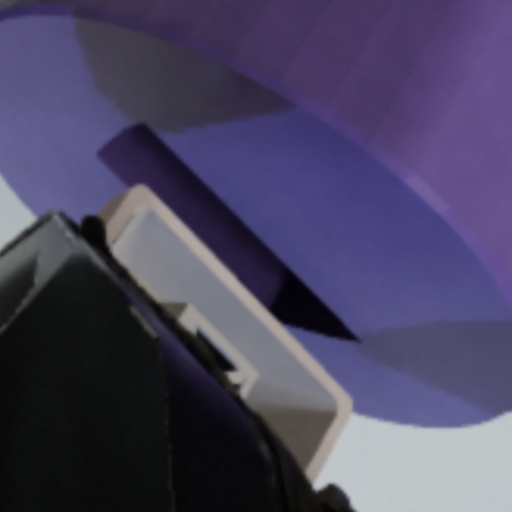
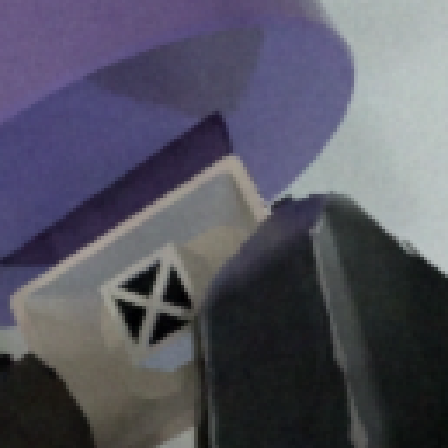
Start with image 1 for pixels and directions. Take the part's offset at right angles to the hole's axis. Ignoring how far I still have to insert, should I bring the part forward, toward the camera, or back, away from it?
I should bring it back.
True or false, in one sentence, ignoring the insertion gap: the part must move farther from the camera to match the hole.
True, it must move farther from the camera.
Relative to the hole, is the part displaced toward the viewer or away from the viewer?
Toward the viewer
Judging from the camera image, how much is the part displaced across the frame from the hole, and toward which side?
2 mm toward the right
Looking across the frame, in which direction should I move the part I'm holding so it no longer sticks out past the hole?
To the left.
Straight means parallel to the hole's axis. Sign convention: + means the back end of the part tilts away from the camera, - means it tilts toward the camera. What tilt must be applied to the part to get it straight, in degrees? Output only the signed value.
+3
